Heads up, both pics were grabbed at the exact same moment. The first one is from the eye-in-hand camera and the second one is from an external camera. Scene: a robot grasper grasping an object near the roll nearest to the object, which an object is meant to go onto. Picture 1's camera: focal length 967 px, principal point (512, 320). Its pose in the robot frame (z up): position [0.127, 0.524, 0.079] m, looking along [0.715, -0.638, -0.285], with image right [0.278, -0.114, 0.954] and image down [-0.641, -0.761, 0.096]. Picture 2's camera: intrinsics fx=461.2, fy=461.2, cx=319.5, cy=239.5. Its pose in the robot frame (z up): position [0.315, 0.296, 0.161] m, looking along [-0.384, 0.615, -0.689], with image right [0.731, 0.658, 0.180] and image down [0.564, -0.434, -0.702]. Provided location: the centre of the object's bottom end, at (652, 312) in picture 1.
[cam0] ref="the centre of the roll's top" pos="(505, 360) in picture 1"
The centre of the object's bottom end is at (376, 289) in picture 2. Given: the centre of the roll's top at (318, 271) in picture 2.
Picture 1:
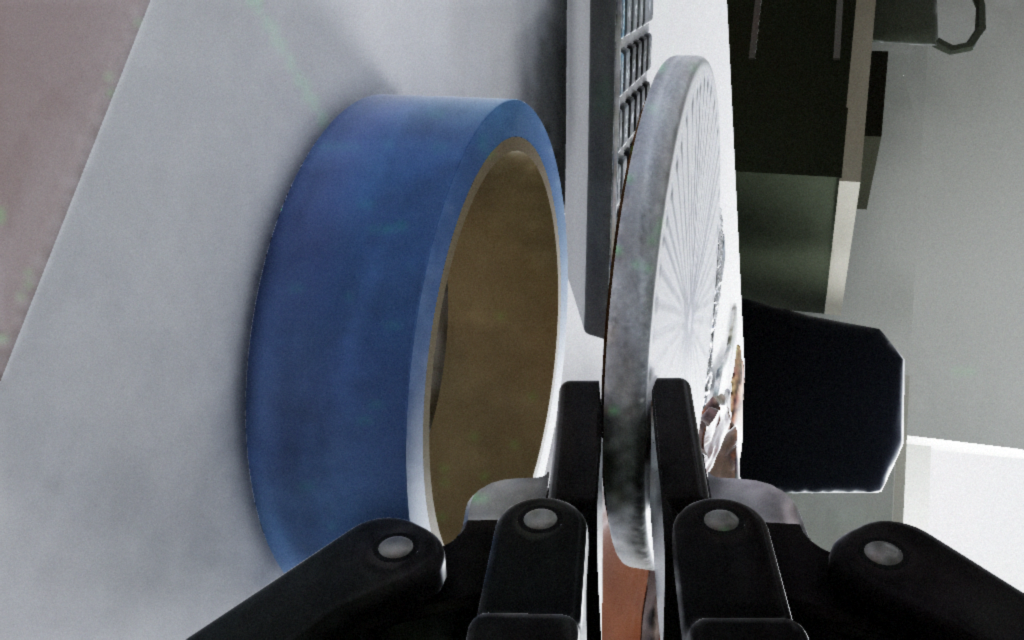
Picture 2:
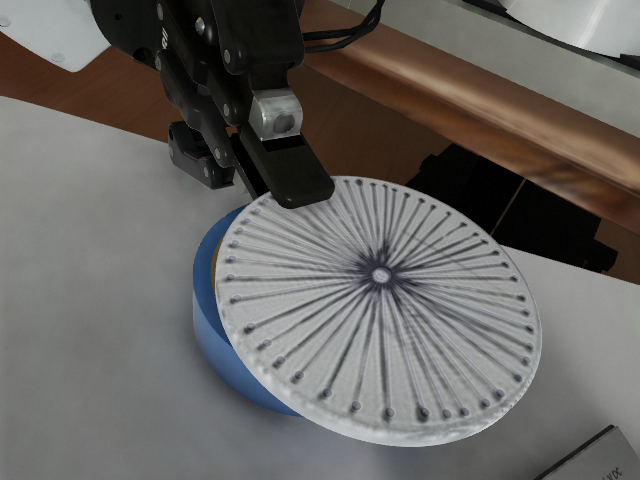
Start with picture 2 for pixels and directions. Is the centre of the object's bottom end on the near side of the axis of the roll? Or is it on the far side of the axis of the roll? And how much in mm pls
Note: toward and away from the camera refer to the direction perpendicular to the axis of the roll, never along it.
19.9 mm to the near side
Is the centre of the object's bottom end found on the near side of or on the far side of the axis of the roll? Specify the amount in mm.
19.9 mm to the near side
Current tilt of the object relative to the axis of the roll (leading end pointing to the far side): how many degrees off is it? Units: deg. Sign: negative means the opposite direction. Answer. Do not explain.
-0.5
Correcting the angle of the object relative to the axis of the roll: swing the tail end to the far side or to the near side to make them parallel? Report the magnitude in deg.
0.5° to the near side
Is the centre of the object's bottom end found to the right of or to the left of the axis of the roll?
right
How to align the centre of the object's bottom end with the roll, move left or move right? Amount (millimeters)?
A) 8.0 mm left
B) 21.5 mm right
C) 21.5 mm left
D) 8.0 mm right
C
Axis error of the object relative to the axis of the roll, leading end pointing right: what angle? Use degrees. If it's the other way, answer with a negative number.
-0.2
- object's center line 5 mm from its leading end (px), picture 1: (676, 314)
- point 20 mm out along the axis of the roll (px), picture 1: (610, 372)
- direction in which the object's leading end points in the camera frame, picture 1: [-0.95, -0.09, 0.29]
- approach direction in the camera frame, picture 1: [-0.95, -0.10, 0.28]
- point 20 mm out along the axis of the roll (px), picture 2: (328, 235)
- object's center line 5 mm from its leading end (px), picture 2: (380, 279)
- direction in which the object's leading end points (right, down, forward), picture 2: [-0.19, 0.71, 0.68]
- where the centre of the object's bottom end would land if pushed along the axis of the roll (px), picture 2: (359, 328)
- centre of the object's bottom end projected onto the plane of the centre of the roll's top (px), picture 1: (547, 302)
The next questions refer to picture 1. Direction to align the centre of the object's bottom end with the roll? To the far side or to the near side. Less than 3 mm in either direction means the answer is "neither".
near side
